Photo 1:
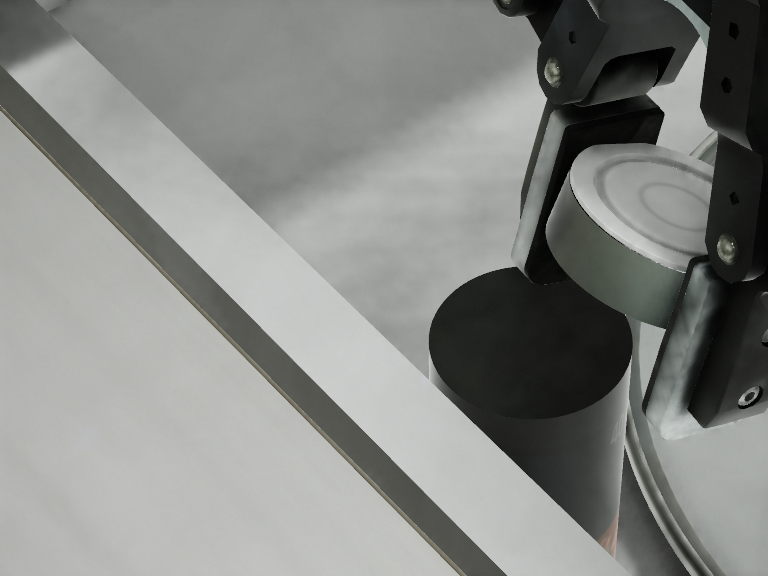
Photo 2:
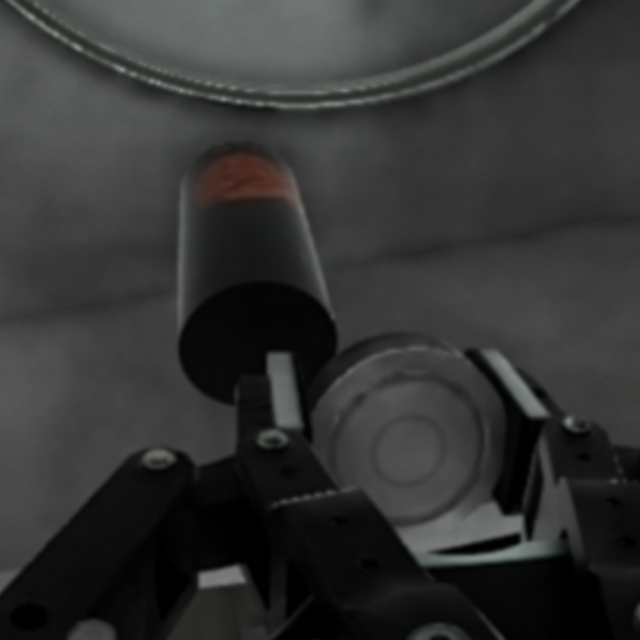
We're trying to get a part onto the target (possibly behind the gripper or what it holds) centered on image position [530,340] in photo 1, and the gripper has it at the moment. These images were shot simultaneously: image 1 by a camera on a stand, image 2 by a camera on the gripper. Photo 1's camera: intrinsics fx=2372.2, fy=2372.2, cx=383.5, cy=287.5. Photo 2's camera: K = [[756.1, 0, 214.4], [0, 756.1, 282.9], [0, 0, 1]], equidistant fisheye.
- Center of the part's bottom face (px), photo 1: (651, 264)
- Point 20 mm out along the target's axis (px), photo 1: (532, 271)
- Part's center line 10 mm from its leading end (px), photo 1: (672, 219)
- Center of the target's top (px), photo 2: (258, 349)
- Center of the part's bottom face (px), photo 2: (394, 428)
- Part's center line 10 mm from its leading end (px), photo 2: (405, 446)
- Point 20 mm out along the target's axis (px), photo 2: (265, 403)
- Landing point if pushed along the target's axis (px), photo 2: (359, 314)
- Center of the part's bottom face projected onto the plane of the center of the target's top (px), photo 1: (638, 406)

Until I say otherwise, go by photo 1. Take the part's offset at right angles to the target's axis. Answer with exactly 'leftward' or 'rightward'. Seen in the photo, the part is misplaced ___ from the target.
rightward

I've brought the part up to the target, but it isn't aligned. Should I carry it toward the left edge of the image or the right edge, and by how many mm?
The left edge, 22 mm

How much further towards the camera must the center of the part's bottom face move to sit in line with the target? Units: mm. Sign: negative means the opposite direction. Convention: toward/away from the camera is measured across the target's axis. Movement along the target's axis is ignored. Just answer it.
-15

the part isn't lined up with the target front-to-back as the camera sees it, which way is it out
forward, toward the camera

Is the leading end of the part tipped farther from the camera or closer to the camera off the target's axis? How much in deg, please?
Closer, 15°

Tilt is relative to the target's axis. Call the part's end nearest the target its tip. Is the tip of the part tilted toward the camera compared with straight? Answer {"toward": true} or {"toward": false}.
{"toward": true}

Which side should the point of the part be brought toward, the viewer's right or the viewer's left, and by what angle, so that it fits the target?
The viewer's right, 18°

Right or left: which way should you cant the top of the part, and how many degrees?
Left, 18 degrees

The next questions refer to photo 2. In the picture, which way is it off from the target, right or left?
right

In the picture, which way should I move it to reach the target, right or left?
left
